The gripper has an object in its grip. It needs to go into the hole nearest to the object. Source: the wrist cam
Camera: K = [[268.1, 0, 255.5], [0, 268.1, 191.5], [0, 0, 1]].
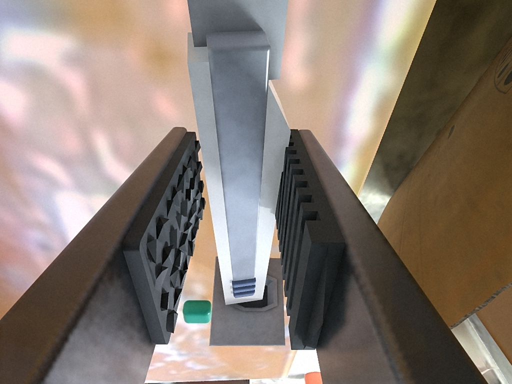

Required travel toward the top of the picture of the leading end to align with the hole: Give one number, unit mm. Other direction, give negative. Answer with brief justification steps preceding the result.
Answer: Leading end at (243, 292), hole at (254, 291)
Gap along the axis ≈ 4.0 mm
Pushed straight in, it lands at (242, 292)
Its miss has a component of 1.4 px toward the bottom of the picture
Scale that way ≈ 1.98 px/mm
Offset = 1.4 / 1.98 = 0.7 mm
Answer: +0.7

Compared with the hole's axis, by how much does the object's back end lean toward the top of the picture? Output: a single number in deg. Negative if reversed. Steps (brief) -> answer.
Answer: Leading end at (243, 292)
50 mm back along its center line: (241, 250)
If it were straight, that would be at (250, 278)
The difference has a component of 28.6 px toward the top of the picture
At about 2.79 px/mm, that's 28.6 / 2.79 = 10.3 mm
Its back end leans asin(10.3 / 50) = 12° that way, so its leading end points toward the bottom of the picture
Answer: +12

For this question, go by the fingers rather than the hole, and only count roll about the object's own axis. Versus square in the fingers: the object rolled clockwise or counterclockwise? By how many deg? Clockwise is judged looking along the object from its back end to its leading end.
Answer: 8° counterclockwise

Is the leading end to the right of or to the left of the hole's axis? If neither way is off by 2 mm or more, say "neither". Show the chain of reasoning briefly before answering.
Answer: Leading end at (243, 292), hole at (254, 291)
Gap along the axis ≈ 4.0 mm
Pushed straight in, it lands at (242, 292)
Its miss has a component of 11.6 px left
Scale that way ≈ 1.85 px/mm
Offset = 11.6 / 1.85 = 6.3 mm
Answer: Left

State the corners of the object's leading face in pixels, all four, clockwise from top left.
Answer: (224, 285), (259, 280), (262, 299), (225, 304)

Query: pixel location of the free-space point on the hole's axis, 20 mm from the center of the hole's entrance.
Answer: (258, 287)

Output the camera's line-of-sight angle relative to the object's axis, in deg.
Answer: 17

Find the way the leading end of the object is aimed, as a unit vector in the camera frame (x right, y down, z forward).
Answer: [-0.03, 0.61, 0.79]

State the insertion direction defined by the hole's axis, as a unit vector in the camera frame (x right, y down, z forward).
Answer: [-0.10, 0.43, 0.90]

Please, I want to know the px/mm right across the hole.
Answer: 1.8

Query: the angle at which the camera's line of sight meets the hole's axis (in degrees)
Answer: 7

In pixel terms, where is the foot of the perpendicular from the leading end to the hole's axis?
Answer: (254, 290)
